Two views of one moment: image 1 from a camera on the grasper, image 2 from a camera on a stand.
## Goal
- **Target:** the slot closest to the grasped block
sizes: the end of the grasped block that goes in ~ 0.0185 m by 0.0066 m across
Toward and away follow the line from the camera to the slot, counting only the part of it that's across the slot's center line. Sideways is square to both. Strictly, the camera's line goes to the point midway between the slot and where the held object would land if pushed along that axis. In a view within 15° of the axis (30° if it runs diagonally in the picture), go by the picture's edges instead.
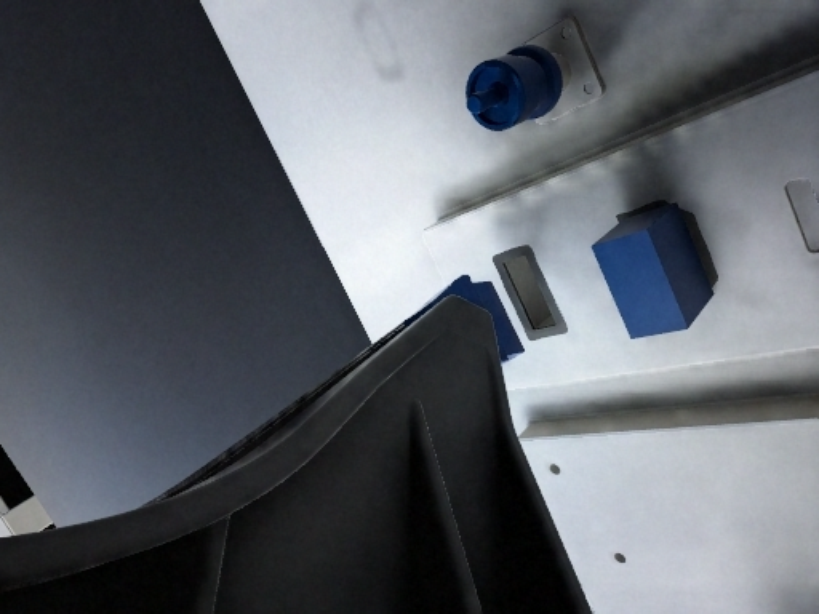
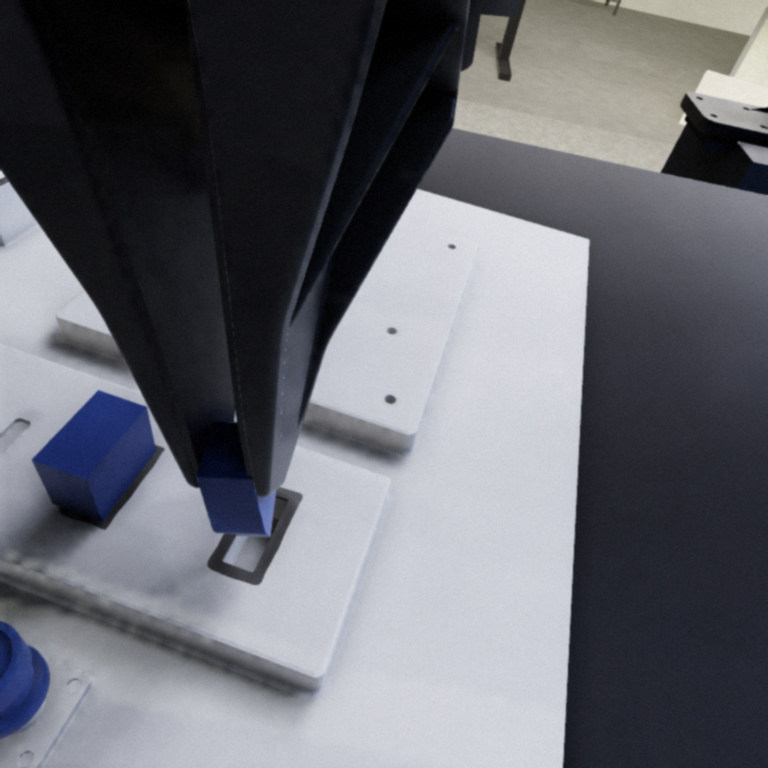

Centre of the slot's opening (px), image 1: (529, 293)
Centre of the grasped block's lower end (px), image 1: (498, 321)
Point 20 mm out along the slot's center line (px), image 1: (486, 329)
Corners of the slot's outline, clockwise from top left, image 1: (501, 262), (525, 254), (557, 325), (532, 330)
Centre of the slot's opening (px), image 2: (257, 529)
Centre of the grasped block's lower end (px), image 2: (260, 491)
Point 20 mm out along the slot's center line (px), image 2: (256, 478)
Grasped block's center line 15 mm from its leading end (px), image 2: (243, 469)
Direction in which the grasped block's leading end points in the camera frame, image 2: [0.01, 0.44, 0.90]
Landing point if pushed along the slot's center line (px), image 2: (260, 527)
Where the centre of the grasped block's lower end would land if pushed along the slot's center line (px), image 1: (528, 296)
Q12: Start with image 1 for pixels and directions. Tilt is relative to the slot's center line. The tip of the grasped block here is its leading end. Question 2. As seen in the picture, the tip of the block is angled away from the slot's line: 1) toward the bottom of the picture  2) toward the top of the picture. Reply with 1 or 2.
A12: 1
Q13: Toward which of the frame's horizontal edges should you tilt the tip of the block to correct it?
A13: Toward the top edge
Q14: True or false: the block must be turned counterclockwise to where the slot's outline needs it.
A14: False
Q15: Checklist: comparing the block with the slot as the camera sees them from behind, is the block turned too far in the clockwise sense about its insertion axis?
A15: No
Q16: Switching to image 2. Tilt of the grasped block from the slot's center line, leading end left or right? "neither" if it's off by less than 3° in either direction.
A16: Right
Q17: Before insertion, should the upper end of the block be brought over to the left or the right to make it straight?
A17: right
